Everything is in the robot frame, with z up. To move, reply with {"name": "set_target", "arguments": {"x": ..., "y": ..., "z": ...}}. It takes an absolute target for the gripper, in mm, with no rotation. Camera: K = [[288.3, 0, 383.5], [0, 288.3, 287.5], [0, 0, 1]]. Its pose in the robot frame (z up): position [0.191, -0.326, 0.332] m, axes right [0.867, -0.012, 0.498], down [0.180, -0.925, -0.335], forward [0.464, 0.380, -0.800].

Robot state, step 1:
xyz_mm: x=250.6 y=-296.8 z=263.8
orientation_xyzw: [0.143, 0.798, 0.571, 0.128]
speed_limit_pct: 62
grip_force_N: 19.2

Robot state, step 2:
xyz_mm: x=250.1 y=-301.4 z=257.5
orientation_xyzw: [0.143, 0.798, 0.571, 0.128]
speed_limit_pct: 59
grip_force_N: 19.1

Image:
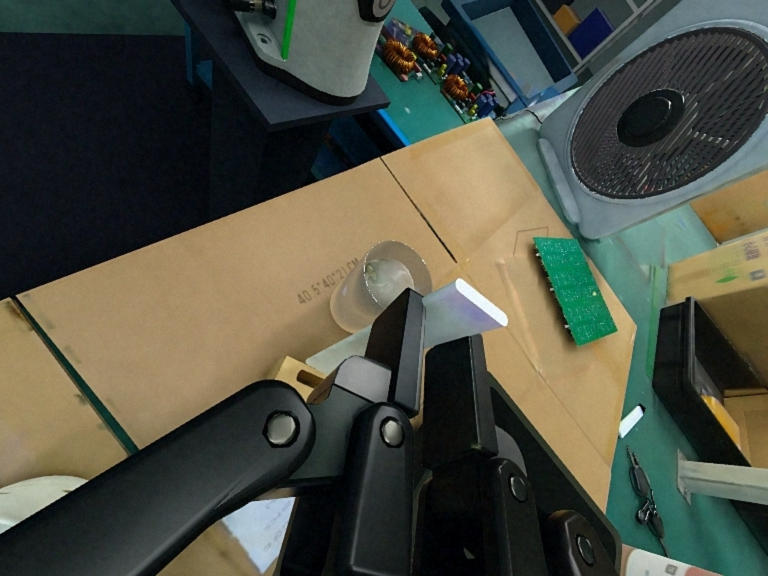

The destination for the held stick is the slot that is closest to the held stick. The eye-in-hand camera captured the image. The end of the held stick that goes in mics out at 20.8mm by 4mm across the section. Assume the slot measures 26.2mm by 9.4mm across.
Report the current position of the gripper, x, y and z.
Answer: x=250.1 y=-301.4 z=257.5
